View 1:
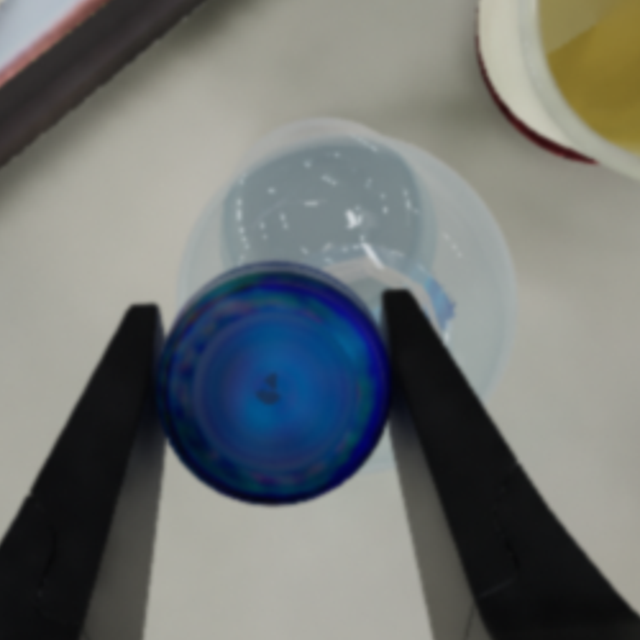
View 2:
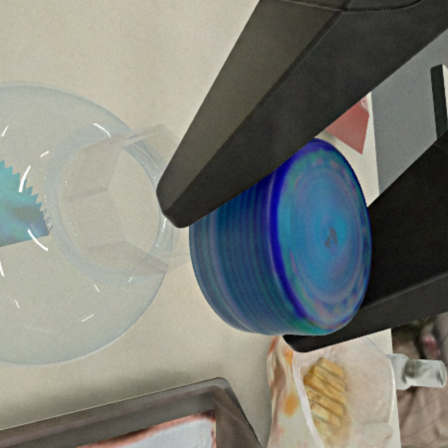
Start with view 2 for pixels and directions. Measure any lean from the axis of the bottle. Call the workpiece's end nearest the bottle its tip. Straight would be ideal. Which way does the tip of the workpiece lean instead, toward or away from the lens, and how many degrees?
Away from the lens, 3°
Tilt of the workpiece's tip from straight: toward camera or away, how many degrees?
Away, 3°
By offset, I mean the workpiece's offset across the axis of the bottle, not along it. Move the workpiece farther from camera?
No
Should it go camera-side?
Yes.
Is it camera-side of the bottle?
No.
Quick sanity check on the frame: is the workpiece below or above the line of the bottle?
Below
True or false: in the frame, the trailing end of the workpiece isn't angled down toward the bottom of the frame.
False
